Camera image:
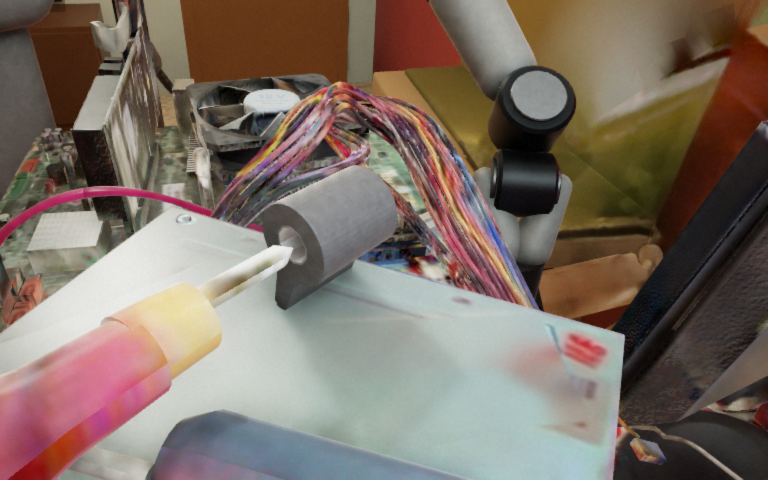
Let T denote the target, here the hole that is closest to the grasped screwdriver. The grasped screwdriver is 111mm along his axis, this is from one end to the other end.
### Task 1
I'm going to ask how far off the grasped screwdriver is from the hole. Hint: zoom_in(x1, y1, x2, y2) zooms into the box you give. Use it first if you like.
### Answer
zoom_in(180, 160, 340, 320)
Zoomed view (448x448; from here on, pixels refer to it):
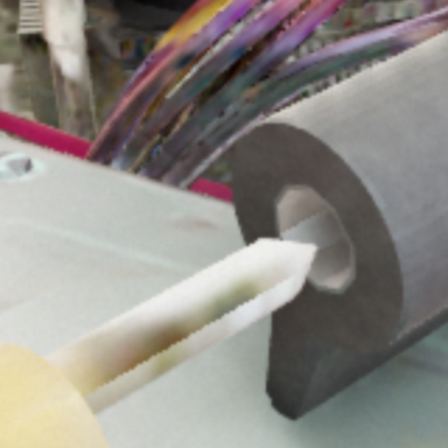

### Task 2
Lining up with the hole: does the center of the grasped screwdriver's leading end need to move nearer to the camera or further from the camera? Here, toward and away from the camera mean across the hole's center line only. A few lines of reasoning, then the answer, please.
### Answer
Leading end at (317, 245), hole at (313, 239)
Gap along the axis ≈ 1.9 mm
Pushed straight in, it lands at (334, 236)
Its miss has a component of 19.4 px nearer to the camera
Scale that way ≈ 6.29 px/mm
Offset = 19.4 / 6.29 = 3.1 mm
Answer: further

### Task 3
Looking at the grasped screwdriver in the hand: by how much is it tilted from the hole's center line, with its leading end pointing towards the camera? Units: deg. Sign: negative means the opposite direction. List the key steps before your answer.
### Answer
If it were straight, the grasped screwdriver would be seen about 58° from end-on
It's seen about 51° from end-on
Its tail end leans 58 - 51 = 7° nearer to the camera, so its leading end points further from the camera
Answer: -7
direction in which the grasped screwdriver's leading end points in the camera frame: [0.57, -0.38, 0.73]
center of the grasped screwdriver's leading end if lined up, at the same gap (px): (297, 248)
